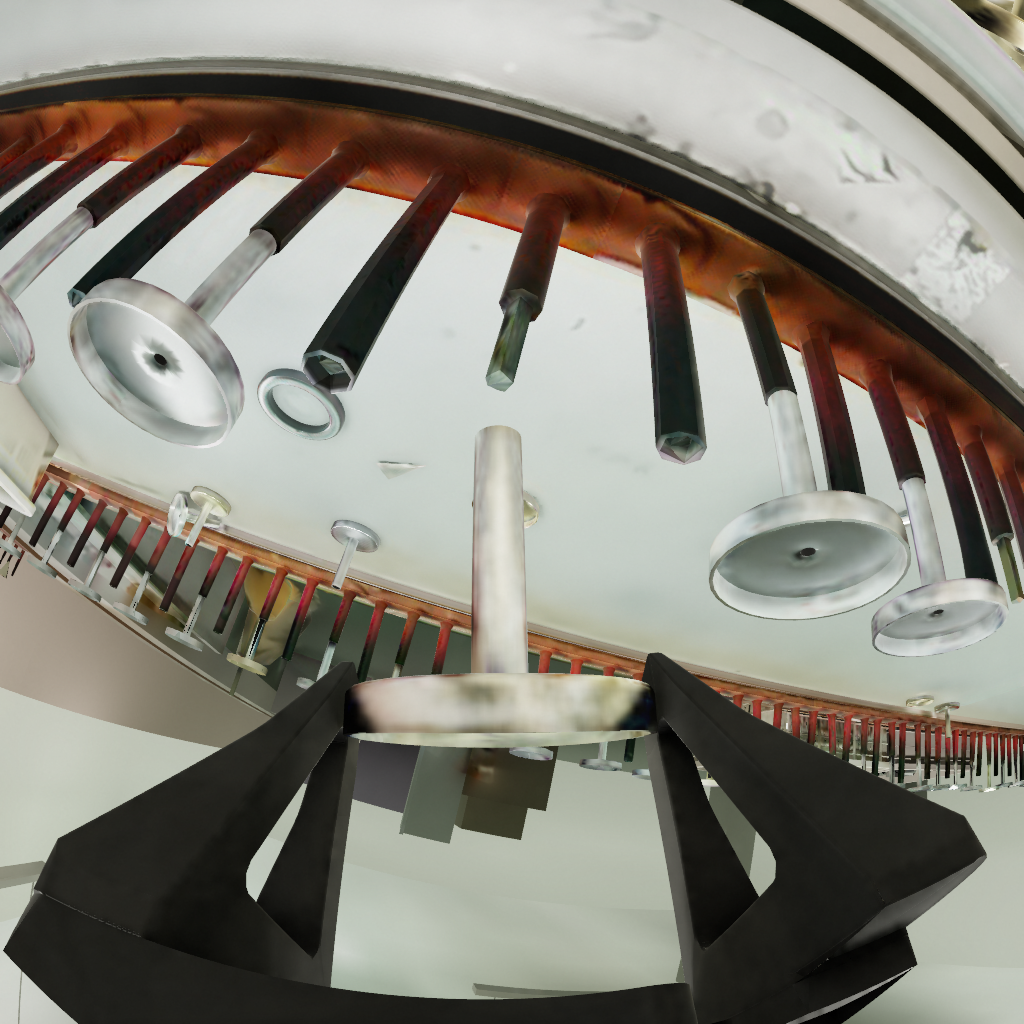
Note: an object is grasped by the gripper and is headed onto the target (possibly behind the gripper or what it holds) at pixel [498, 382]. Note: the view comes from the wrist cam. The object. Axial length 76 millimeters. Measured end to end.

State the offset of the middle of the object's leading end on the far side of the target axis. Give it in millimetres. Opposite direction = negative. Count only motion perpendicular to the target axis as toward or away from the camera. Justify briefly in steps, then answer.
Leading end at (498, 439), target at (498, 382)
Gap along the axis ≈ 27.3 mm
Pushed straight on, it lands at (518, 370)
Its miss has a component of 17.3 px towards the camera
Scale that way ≈ 2.33 px/mm
Offset = 17.3 / 2.33 = 7.4 mm
Final answer: -7.4
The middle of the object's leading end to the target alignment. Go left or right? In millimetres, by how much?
Left, 4.6 mm
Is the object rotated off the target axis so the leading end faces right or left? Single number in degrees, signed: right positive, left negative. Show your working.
Leading end at (498, 439)
50 mm back along its center line: (499, 624)
If it were straight, that would be at (448, 614)
The difference has a component of 52.0 px right
At about 4.55 px/mm, that's 52.0 / 4.55 = 11.4 mm
Its back end leans asin(11.4 / 50) = 13° that way, so its leading end points left
Final answer: -13
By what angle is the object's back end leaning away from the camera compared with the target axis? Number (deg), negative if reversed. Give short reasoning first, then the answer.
If it were straight, the object would be seen about 52° from end-on
It's seen about 54° from end-on
Its back end leans 54 - 52 = 2° away from the camera, so its leading end points towards the camera
Final answer: 2
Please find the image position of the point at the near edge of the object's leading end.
(502, 425)
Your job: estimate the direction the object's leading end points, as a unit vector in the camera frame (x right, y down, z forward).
[-0.02, -0.88, 0.47]
